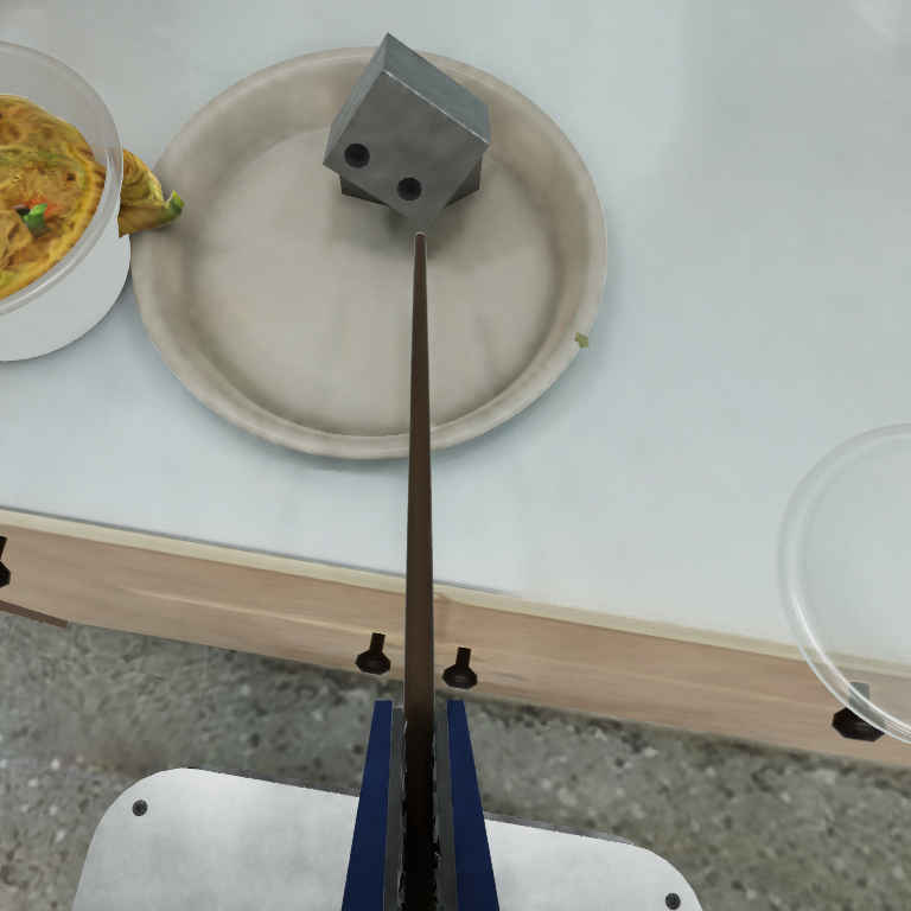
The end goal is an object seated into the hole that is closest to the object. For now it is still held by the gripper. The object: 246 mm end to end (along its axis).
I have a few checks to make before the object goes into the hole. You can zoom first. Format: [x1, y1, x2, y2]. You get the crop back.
[340, 140, 500, 300]
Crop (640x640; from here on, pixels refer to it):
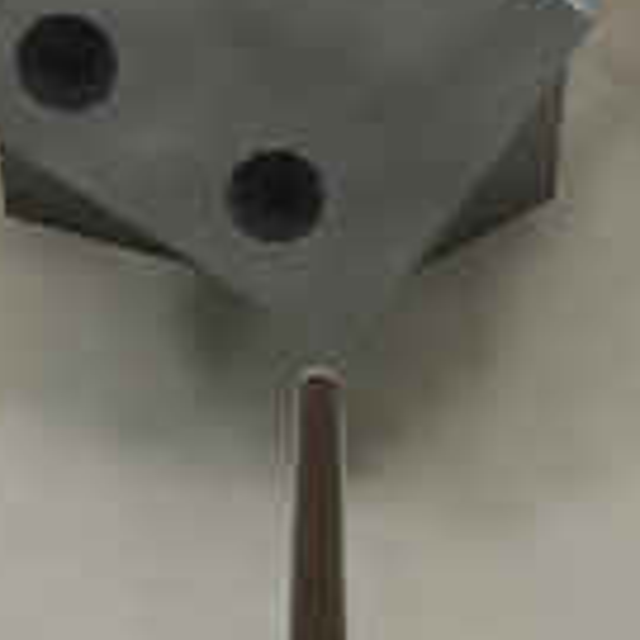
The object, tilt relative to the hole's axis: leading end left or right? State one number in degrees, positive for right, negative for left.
-1
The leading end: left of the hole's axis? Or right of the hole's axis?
right
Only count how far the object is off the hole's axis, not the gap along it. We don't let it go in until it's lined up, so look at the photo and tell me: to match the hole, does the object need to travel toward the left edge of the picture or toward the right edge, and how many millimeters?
Toward the left edge, 4.7 mm
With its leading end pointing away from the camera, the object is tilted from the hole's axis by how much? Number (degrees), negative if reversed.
-7
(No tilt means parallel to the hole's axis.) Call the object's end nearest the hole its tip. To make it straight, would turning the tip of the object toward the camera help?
No
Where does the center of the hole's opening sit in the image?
(275, 197)
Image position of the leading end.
(319, 382)
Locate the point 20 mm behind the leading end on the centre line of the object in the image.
(318, 530)
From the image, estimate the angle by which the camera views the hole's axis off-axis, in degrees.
28°
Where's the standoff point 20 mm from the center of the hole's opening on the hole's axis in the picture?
(270, 304)
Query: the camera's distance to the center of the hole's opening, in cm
33.2 cm
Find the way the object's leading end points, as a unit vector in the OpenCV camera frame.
[-0.02, -0.79, 0.61]
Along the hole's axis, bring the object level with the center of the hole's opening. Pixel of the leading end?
(324, 202)
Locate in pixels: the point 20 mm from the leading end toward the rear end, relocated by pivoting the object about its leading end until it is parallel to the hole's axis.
(315, 507)
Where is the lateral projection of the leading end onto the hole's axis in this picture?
(266, 376)
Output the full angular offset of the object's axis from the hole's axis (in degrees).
7°
